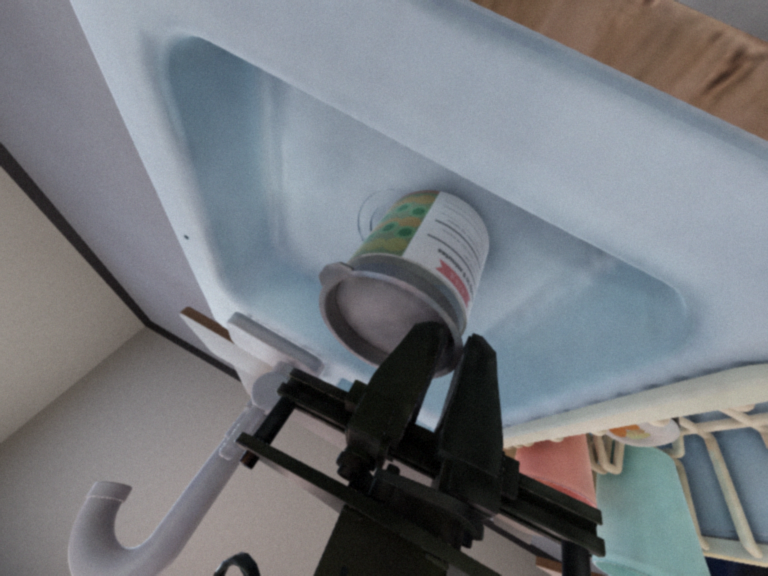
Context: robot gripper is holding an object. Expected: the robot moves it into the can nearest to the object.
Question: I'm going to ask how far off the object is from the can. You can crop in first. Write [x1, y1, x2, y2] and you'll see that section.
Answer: [310, 180, 550, 420]
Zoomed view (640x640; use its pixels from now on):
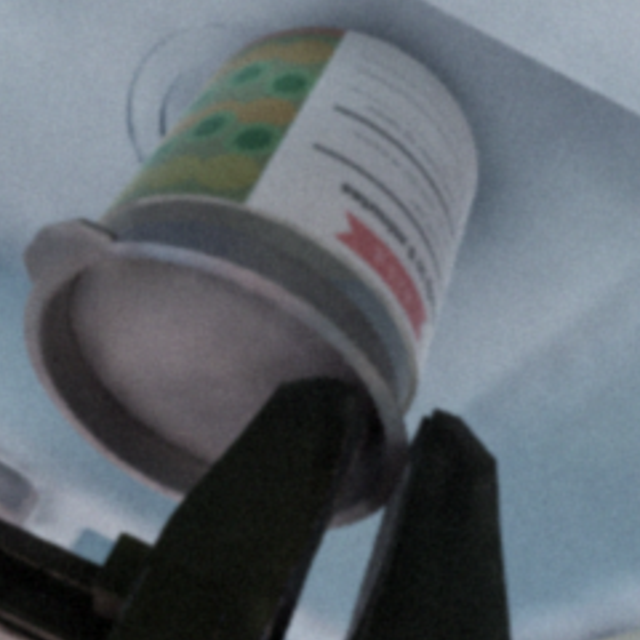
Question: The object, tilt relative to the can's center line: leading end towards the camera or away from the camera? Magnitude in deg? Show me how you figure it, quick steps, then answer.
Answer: If it were straight, the object would be seen about 56° from end-on
It's seen about 52° from end-on
Its tail end leans 56 - 52 = 4° towards the camera, so its leading end points away from the camera
=> away, 4°
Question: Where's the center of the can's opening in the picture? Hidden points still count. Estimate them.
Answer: x=235, y=339
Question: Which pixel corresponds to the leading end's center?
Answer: x=224, y=362
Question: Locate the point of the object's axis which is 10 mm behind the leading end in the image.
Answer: x=202, y=405
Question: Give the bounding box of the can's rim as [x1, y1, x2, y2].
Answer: [83, 199, 407, 447]
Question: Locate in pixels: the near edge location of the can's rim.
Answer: x=293, y=228
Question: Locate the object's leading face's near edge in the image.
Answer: x=284, y=247
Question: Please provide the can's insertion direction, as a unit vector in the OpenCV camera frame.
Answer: [0.41, -0.67, 0.62]
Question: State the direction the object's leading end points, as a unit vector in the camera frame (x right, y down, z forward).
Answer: [0.39, -0.63, 0.67]
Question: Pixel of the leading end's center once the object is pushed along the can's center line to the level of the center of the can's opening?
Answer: x=234, y=342
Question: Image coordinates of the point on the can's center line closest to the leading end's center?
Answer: x=224, y=359
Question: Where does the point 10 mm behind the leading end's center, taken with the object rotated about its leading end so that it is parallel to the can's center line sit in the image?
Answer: x=201, y=407
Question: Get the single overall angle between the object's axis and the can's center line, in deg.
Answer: 4°
